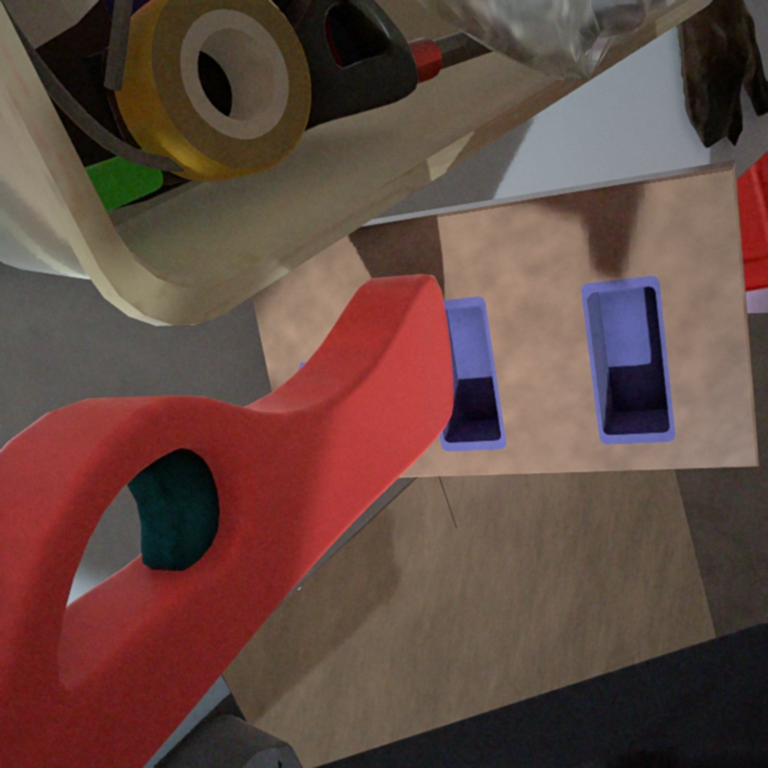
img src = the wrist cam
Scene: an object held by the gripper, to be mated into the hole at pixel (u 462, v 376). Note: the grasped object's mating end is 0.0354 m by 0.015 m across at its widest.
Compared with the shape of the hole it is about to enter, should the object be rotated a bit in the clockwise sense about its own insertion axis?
No

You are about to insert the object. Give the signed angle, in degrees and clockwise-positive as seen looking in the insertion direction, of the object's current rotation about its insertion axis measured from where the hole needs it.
+3°

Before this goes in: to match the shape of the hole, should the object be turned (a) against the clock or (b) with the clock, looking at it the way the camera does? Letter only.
a

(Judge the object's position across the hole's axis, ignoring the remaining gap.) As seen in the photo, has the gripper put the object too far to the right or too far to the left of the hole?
It has put it too far to the left.

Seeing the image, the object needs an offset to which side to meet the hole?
The right

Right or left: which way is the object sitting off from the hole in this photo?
left

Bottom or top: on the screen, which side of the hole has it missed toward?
top

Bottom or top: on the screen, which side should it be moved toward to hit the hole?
bottom

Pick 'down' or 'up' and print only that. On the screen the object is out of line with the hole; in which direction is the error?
up

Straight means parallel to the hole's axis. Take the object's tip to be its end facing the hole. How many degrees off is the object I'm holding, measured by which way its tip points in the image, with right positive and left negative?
-2°
